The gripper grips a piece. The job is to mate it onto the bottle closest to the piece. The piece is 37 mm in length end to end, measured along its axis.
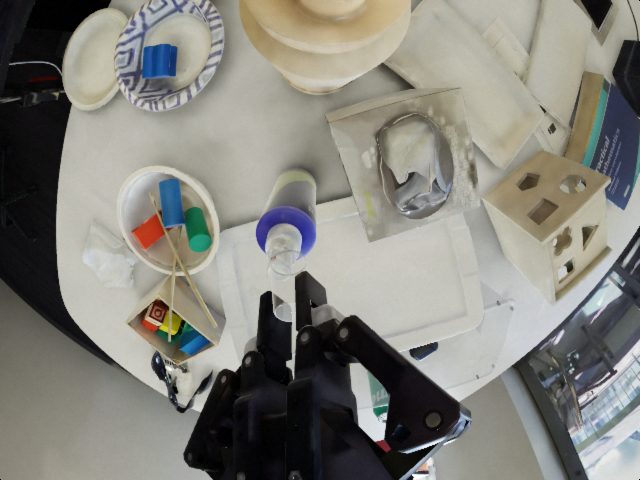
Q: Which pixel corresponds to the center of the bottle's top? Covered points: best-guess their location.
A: (278, 272)

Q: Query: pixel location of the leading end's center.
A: (288, 263)

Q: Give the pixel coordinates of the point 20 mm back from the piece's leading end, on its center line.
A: (290, 288)

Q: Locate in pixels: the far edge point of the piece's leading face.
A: (285, 275)

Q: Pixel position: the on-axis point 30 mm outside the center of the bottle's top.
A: (272, 302)

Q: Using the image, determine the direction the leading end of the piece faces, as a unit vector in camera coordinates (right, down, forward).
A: [-0.14, -0.66, 0.74]

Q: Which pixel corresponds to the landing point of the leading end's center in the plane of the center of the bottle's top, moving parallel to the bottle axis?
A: (289, 259)

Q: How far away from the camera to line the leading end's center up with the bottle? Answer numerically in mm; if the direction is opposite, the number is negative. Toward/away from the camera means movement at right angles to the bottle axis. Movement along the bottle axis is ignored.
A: +11.9

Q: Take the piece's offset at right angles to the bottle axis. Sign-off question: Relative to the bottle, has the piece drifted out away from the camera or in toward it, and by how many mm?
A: In toward the camera, 11.9 mm

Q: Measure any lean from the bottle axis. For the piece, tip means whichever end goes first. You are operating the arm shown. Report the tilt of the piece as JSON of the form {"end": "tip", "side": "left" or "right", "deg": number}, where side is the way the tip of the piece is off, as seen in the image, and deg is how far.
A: {"end": "tip", "side": "left", "deg": 10.2}

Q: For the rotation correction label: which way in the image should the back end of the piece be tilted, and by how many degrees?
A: Left, 10.2°

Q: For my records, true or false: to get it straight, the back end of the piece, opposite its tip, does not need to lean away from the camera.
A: True

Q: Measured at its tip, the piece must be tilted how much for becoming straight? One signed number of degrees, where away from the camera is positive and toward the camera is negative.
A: +11.8°
